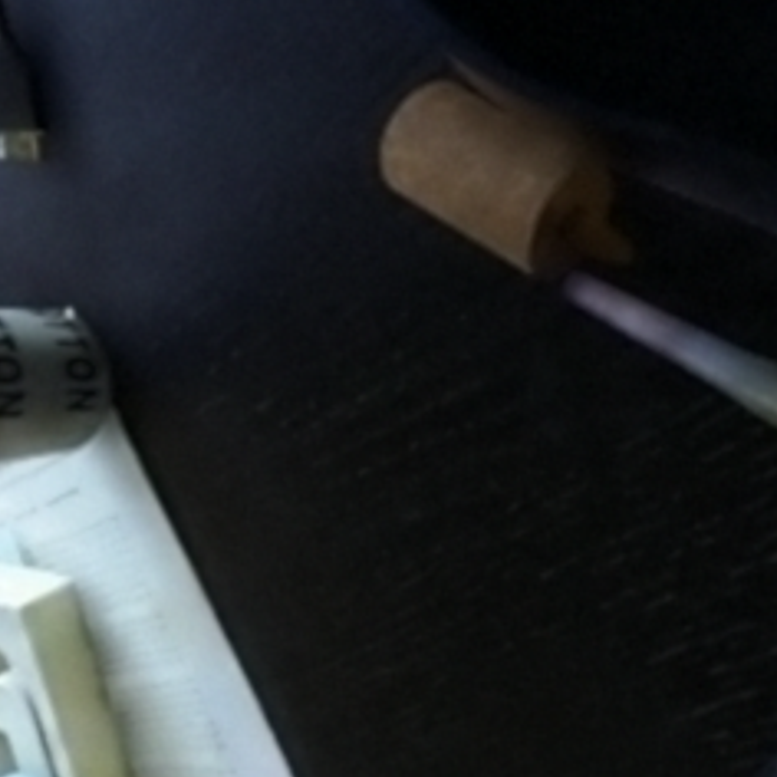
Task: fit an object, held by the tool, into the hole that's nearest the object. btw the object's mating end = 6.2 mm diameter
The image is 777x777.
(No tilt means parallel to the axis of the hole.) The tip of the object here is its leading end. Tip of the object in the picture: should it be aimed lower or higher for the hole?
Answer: higher
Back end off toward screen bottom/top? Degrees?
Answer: Toward screen top, 3°
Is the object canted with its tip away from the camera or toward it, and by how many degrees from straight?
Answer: Tip toward the camera, 3°
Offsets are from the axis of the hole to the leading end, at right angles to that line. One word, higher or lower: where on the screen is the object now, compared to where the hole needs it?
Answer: lower
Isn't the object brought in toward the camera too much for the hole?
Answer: No
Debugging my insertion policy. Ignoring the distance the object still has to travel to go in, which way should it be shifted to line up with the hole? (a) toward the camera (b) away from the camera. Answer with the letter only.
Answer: a
